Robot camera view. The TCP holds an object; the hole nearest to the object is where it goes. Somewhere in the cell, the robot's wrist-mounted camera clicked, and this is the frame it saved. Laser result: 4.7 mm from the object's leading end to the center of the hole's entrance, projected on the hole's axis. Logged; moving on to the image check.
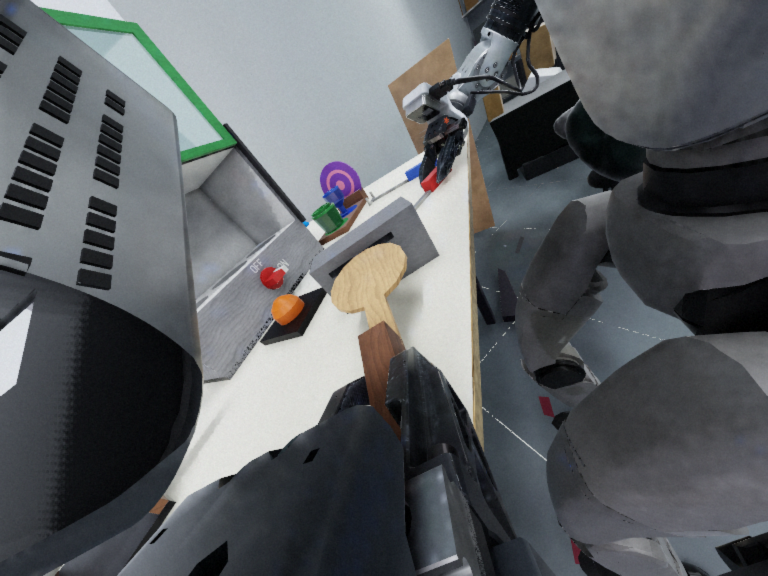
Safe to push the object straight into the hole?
Not yet. Tilt the object's rear end 2° left and 7° closer to the camera, pivoting on its leading end. Shift the object 2 mm farther from the camera. Then push it straight in.
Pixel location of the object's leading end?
(360, 255)
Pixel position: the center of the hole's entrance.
(360, 255)
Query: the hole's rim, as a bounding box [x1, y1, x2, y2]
[328, 231, 394, 278]
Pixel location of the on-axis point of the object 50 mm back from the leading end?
(370, 287)
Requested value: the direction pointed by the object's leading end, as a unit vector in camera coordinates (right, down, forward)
[-0.22, -0.58, 0.78]
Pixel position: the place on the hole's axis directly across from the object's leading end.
(361, 257)
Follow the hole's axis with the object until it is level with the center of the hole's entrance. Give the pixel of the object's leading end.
(360, 253)
